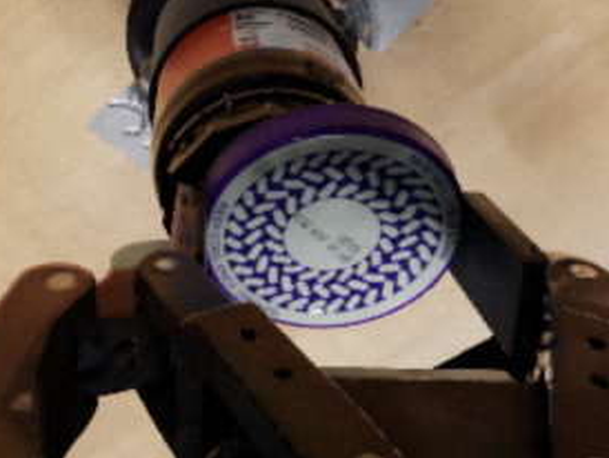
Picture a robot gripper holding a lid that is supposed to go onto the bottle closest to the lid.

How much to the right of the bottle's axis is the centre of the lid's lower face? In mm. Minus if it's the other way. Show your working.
Leading end at (326, 212), bottle at (274, 215)
Gap along the axis ≈ 4.7 mm
Pushed straight on, it lands at (323, 202)
Its miss has a component of 50.5 px to the right
Scale that way ≈ 3.76 px/mm
Offset = 50.5 / 3.76 = 13.4 mm
=> 13.4

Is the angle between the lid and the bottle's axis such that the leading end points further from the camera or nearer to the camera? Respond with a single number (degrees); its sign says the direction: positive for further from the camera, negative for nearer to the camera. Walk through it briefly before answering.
If it were straight, the lid would be seen about 37° from end-on
It's seen about 41° from end-on
Its back end leans 41 - 37 = 4° further from the camera, so its leading end points nearer to the camera
=> -4
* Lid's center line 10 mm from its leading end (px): (333, 239)
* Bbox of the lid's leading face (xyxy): [197, 101, 456, 304]
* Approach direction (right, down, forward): [-0.02, -0.41, 0.91]
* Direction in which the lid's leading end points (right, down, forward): [-0.01, -0.49, 0.87]
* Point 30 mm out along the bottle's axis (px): (287, 294)
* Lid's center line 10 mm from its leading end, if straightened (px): (333, 237)
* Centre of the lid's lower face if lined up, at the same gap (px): (276, 225)
